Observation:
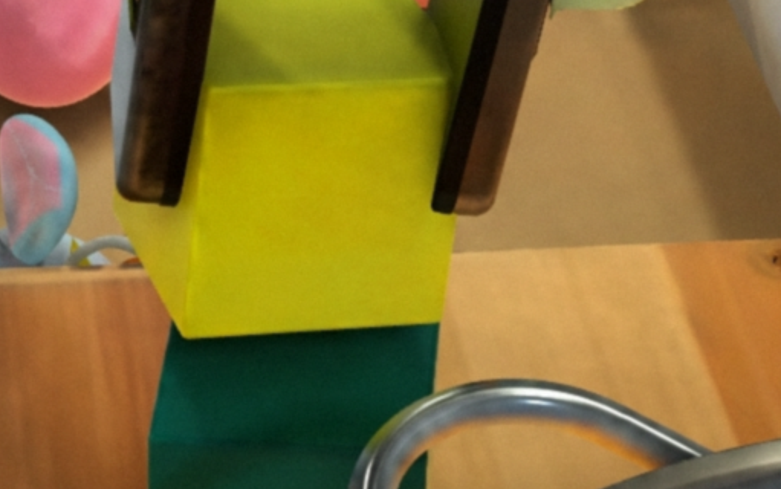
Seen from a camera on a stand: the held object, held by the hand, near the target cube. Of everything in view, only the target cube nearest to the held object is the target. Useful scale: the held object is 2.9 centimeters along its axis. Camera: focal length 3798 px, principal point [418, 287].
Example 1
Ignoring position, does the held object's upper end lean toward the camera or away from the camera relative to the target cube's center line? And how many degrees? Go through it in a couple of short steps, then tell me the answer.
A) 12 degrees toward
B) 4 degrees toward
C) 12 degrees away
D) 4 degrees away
If it were straight, the held object would be seen about 58° from end-on
It's seen about 62° from end-on
Its upper end leans 62 - 58 = 4° away from the camera, so its leading end points toward the camera
Answer: D
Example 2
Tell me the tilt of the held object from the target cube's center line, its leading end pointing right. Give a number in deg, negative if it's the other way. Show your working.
Leading end at [274, 267]
20 mm back along its center line: [293, 101]
If it were straight, that would be at [278, 107]
The difference has a component of 14.9 px right
At about 9.5 px/mm, that's 14.9 / 9.5 = 1.6 mm
Its upper end leans asin(1.6 / 20) = 5° that way, so its leading end points left
Answer: -5
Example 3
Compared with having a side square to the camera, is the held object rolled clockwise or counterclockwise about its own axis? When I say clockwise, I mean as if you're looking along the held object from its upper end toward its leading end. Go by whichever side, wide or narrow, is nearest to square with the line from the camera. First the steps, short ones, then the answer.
Across its leading end, its midline runs from [145, 274] to [400, 260]
Square to the camera, that would run from [140, 252] to [407, 282]
So it's rolled about 20° counterclockwise
Answer: counterclockwise
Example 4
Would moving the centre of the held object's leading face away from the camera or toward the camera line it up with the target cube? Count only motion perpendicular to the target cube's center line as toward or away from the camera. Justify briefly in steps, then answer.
Leading end at [274, 267], target cube at [298, 368]
Gap along the axis ≈ 7.6 mm
Pushed straight on, it lands at [272, 326]
Its miss has a component of 41.4 px away from the camera
Scale that way ≈ 5.12 px/mm
Offset = 41.4 / 5.12 = 8.1 mm
Answer: toward
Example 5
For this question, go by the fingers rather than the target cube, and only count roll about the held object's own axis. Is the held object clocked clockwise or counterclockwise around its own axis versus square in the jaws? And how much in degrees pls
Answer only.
counterclockwise, 12 degrees
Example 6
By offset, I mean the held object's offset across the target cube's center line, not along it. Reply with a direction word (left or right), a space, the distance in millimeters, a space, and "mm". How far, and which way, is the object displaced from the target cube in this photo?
left 2.9 mm
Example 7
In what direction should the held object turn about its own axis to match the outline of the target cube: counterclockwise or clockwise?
clockwise
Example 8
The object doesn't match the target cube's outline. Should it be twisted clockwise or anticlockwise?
clockwise
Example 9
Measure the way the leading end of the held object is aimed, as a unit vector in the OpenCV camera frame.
[-0.12, 0.87, 0.47]
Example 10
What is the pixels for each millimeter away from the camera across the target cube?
5.2
